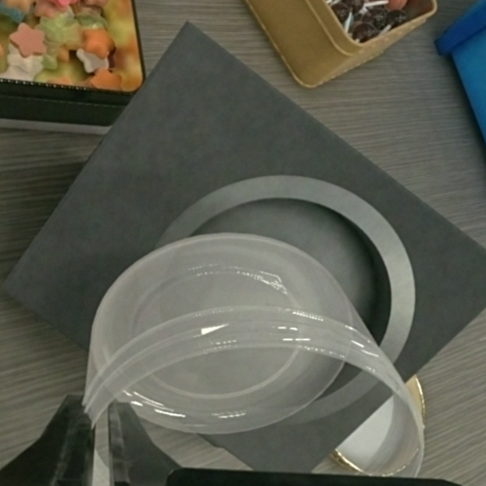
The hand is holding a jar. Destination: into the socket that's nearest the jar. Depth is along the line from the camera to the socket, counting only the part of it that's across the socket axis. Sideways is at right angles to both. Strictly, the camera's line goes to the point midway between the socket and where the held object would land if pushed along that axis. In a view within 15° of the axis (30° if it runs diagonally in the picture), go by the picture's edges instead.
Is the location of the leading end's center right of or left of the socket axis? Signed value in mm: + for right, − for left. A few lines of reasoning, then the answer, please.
Leading end at (215, 332), socket at (271, 309)
Gap along the axis ≈ 21.9 mm
Pushed straight in, it lands at (209, 309)
Its miss has a component of 57.8 px left
Scale that way ≈ 2.75 px/mm
Offset = 57.8 / 2.75 = 21.0 mm
Answer: -21.0

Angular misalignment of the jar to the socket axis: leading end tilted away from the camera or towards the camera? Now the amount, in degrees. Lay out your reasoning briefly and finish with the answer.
If it were straight, the jar would be seen about 24° from end-on
It's seen about 41° from end-on
Its rear end leans 41 - 24 = 17° away from the camera, so its leading end points towards the camera
Answer: Towards, 17°

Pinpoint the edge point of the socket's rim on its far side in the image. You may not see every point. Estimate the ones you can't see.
(309, 402)

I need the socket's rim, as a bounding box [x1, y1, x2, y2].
[159, 198, 391, 408]

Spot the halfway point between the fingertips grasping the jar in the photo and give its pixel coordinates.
(100, 395)

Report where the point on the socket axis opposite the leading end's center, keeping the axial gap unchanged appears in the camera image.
(285, 333)
